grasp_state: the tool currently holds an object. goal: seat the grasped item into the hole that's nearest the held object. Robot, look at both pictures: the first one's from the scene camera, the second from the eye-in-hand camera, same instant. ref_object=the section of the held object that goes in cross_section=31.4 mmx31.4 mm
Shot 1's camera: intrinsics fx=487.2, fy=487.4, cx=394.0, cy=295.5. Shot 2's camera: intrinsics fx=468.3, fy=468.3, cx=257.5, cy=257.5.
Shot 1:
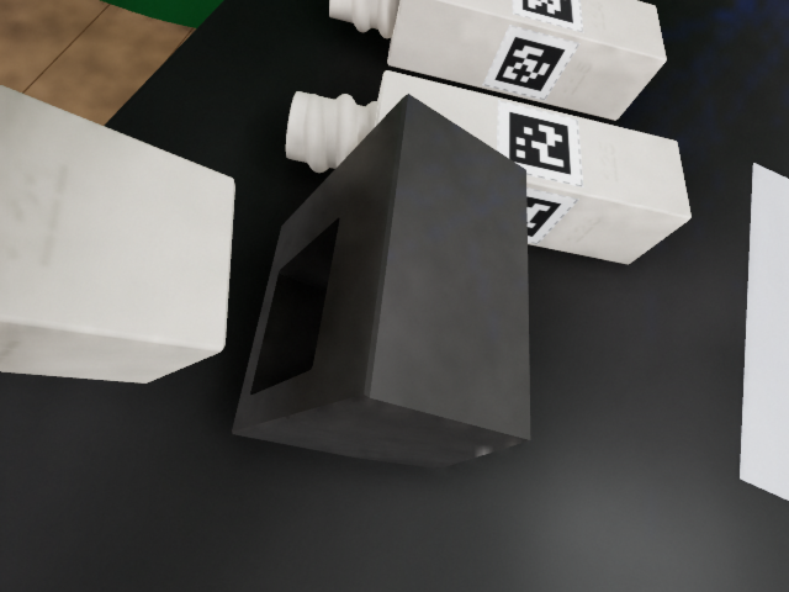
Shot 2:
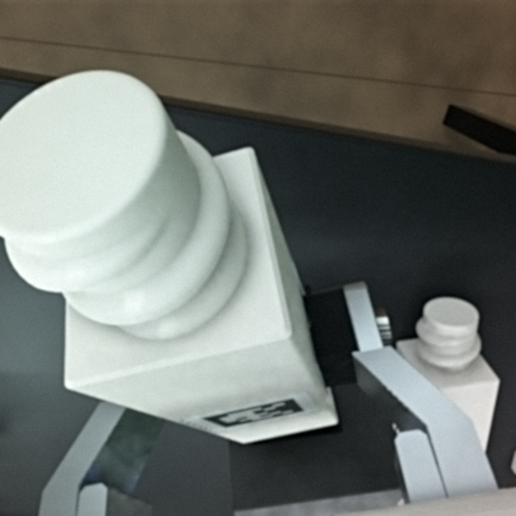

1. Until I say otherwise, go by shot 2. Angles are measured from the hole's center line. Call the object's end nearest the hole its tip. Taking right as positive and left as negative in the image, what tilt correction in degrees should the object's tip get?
-9°

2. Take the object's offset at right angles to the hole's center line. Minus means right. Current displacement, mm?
3 mm

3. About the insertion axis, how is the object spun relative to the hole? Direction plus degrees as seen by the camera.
CCW 2°

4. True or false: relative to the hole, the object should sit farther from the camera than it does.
True

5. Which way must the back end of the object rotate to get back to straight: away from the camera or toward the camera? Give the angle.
Away from the camera, 13°
